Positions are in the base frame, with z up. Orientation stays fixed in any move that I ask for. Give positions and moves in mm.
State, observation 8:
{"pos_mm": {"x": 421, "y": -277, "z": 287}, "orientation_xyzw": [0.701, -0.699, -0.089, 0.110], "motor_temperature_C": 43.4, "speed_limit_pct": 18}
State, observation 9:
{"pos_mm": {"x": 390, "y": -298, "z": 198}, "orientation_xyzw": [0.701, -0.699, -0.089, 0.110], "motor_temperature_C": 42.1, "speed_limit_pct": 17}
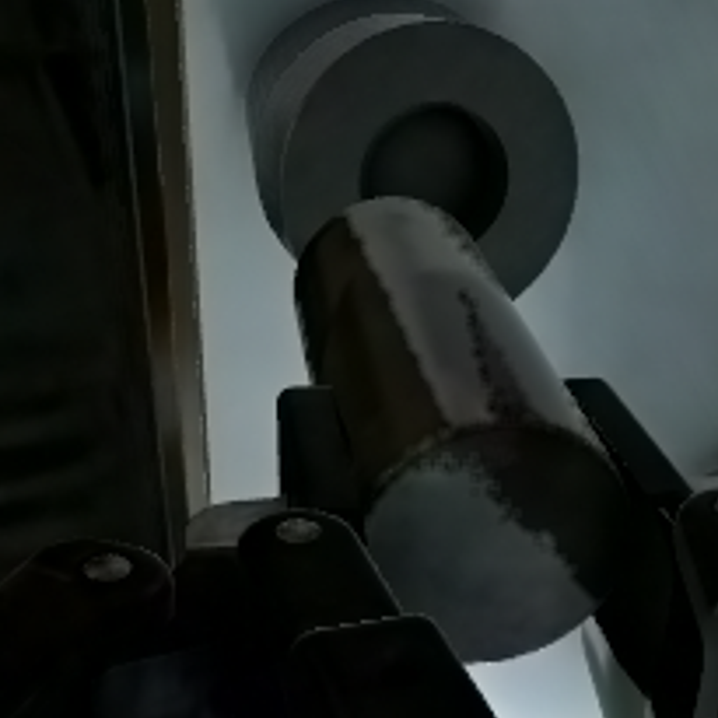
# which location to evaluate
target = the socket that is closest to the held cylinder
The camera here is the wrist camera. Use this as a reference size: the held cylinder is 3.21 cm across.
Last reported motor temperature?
42.1 C

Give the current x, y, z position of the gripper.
{"x": 390, "y": -298, "z": 198}

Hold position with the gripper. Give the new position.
{"x": 390, "y": -298, "z": 198}
